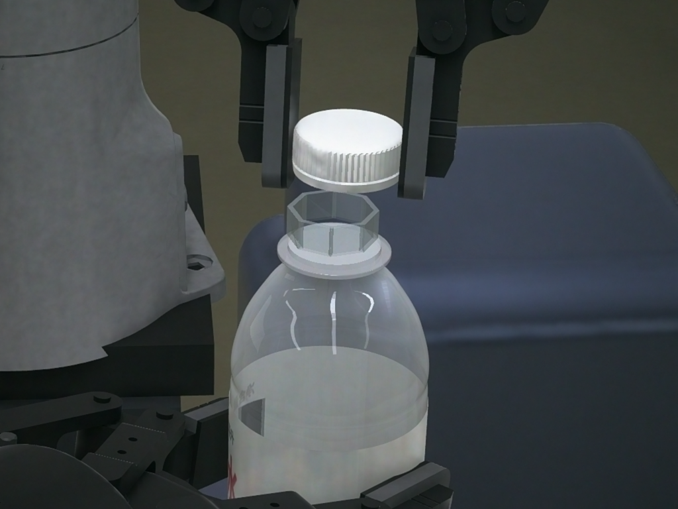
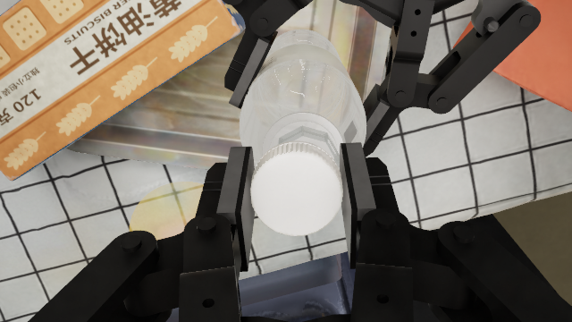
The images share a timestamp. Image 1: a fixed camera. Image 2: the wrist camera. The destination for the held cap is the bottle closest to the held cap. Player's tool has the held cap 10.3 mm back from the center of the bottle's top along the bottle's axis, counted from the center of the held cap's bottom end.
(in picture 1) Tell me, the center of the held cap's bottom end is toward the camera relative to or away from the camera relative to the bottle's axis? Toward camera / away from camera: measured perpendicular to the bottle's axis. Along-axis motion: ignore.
away

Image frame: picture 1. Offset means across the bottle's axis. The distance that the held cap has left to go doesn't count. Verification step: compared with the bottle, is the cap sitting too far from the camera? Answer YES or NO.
YES

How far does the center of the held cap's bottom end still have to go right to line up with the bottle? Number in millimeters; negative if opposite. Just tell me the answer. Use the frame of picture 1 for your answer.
-4

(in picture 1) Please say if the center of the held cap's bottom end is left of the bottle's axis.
no
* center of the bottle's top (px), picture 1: (332, 208)
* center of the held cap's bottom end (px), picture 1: (347, 170)
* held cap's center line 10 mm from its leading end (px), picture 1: (349, 135)
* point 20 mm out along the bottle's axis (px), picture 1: (335, 139)
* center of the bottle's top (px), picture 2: (306, 164)
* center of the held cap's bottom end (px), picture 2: (296, 181)
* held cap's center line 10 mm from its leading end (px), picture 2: (296, 193)
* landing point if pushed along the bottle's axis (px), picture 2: (296, 171)
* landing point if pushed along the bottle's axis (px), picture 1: (346, 205)
